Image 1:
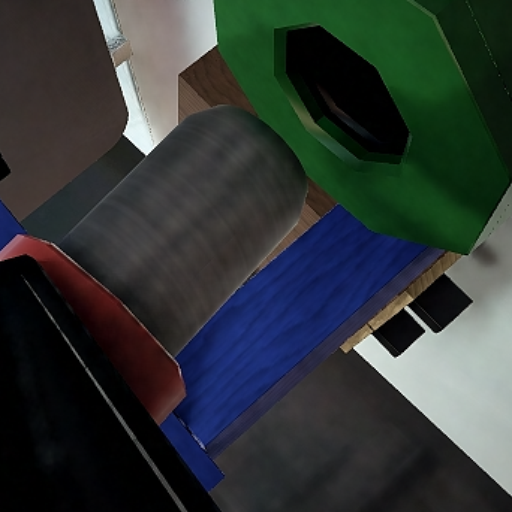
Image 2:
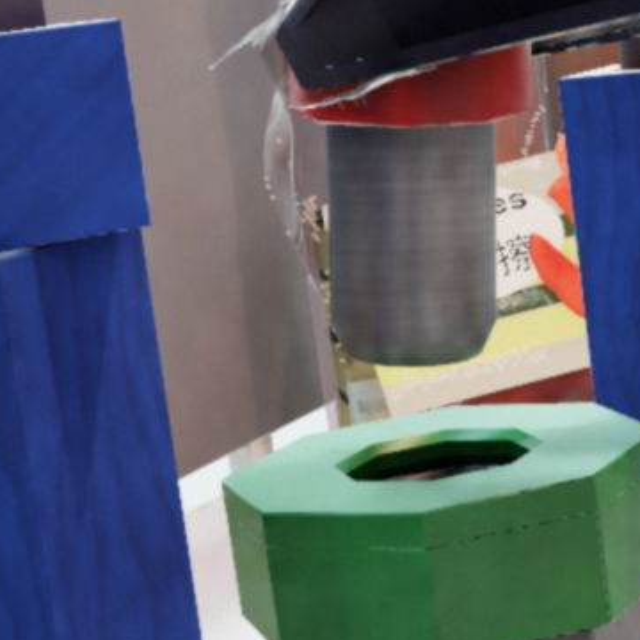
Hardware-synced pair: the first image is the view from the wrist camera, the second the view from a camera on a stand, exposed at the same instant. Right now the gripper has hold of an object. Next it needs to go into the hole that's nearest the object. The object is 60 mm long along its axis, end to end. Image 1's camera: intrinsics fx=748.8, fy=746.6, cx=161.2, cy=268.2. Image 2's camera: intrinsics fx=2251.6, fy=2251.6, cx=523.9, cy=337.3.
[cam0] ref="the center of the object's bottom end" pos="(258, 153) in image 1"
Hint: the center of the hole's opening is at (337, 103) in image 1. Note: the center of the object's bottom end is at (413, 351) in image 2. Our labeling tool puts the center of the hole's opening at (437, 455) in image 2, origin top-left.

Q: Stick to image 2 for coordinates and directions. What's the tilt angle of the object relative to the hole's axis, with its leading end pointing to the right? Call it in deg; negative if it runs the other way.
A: -6
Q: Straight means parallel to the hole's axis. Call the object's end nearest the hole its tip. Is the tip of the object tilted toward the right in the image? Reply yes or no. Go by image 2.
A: no
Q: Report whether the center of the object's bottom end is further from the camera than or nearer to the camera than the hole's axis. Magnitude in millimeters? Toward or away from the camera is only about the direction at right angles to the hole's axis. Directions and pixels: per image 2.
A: 1.3 mm further
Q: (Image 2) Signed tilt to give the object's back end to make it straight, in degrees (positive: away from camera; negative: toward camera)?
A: +3°
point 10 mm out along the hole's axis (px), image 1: (293, 139)
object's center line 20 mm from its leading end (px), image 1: (176, 237)
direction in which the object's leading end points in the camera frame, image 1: [0.67, -0.71, 0.22]
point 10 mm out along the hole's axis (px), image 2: (429, 391)
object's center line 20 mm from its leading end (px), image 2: (412, 220)
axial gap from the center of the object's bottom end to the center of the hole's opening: 16.1 mm
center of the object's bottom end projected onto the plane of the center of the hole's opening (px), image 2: (427, 455)
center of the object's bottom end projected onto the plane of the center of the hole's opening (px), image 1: (329, 95)
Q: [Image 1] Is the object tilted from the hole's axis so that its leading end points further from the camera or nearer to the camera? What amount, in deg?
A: 3° further
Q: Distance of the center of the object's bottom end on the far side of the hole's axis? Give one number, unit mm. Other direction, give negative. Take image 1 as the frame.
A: 0.4
